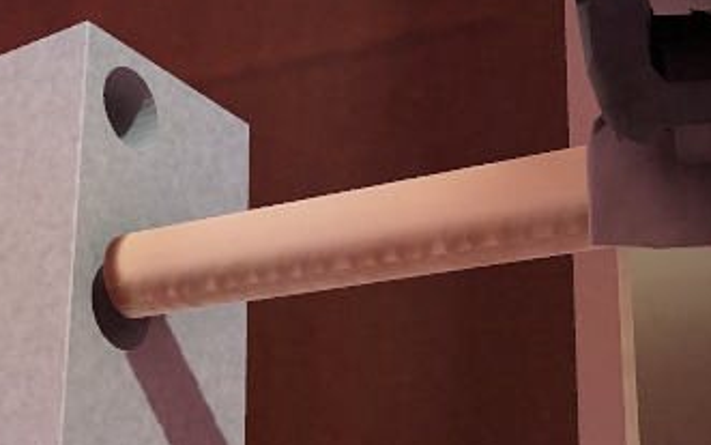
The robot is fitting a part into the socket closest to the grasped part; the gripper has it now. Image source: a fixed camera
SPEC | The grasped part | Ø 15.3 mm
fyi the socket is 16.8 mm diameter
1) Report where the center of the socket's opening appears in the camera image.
(121, 305)
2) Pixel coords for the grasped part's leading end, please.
(128, 276)
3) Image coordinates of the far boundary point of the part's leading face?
(151, 271)
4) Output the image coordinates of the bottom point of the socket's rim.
(131, 350)
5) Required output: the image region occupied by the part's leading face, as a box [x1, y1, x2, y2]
[103, 235, 152, 317]
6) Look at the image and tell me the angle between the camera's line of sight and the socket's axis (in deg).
52
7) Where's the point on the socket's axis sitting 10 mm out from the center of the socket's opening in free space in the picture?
(164, 295)
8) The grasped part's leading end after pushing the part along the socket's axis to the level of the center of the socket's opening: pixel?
(117, 279)
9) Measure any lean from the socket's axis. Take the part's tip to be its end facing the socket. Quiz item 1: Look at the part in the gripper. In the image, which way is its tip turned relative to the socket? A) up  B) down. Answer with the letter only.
A
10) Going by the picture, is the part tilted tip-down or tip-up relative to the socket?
tip-up
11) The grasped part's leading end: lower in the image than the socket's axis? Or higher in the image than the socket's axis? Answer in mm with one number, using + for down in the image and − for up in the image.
-4.8
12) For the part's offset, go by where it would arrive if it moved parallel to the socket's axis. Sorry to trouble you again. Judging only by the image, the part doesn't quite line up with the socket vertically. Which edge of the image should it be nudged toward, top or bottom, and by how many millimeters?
Bottom, 4.8 mm
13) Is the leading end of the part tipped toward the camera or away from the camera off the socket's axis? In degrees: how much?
3 degrees toward
